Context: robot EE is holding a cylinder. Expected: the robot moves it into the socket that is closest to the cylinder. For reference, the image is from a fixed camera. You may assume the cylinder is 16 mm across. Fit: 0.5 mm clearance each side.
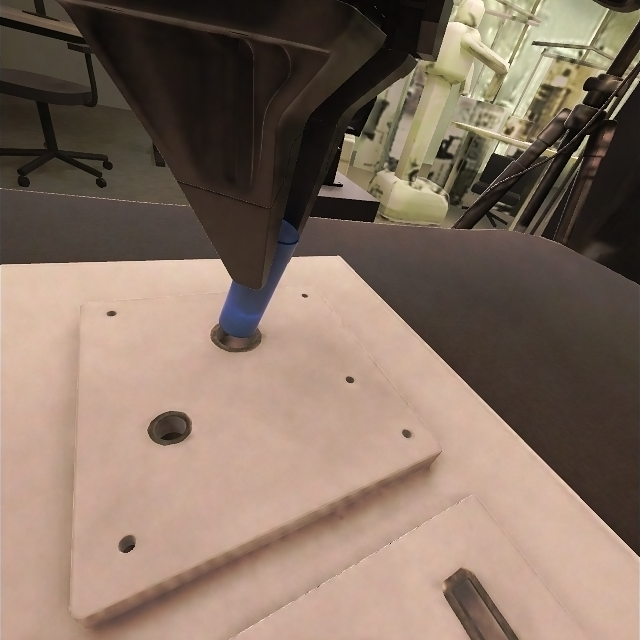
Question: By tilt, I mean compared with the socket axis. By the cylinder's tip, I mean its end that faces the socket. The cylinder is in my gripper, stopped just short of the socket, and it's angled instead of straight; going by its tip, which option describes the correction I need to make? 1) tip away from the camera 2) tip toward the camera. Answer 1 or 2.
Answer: 2

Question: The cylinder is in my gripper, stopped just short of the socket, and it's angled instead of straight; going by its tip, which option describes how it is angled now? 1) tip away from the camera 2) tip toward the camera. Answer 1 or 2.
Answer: 1

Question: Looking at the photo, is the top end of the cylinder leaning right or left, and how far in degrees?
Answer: Right, 11°

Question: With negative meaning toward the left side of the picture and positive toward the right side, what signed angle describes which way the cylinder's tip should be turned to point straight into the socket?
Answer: +11°

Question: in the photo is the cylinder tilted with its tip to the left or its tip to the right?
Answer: left
